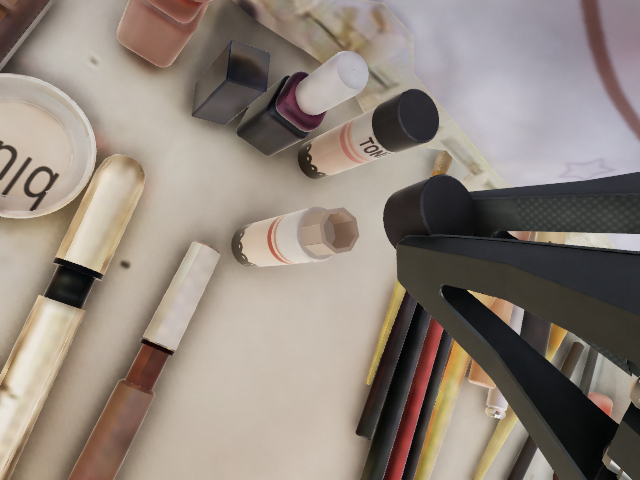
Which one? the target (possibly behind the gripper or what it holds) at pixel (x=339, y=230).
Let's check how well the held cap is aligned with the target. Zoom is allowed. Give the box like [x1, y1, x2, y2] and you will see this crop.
[280, 100, 470, 290]
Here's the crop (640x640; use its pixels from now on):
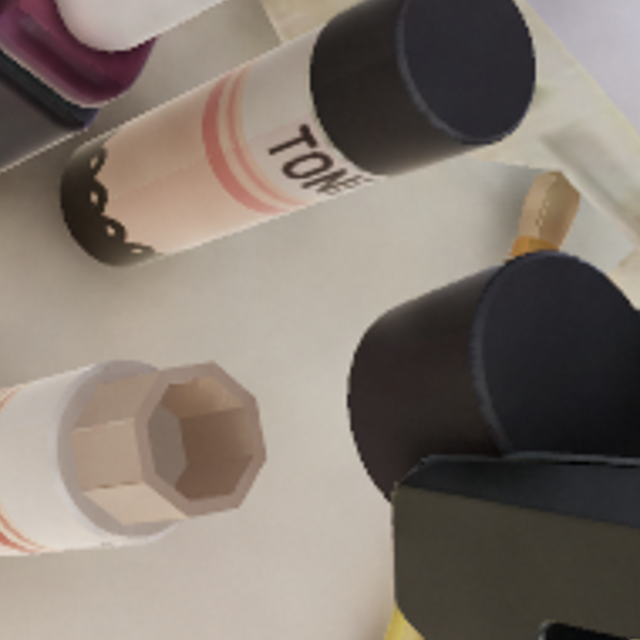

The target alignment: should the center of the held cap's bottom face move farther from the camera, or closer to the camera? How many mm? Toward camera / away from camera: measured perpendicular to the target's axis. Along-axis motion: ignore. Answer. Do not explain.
5.3 mm closer

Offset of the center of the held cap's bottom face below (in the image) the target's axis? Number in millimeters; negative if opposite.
+1.5

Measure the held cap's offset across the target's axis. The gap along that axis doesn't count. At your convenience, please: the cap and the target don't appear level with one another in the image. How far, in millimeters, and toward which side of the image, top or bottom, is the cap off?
Toward the bottom, 1.5 mm

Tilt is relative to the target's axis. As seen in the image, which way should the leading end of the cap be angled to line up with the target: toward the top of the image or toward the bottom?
top

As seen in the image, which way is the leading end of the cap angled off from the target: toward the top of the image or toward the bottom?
bottom
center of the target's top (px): [201, 439]
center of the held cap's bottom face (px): [437, 417]
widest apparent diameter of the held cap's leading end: 237 px
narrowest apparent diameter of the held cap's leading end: 178 px
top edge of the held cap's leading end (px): [410, 302]
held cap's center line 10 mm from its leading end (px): [520, 391]
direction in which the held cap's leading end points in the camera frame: [-0.50, 0.18, 0.85]
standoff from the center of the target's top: 27.5 mm
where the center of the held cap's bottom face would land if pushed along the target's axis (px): [249, 447]
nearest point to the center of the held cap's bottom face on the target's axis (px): [385, 407]
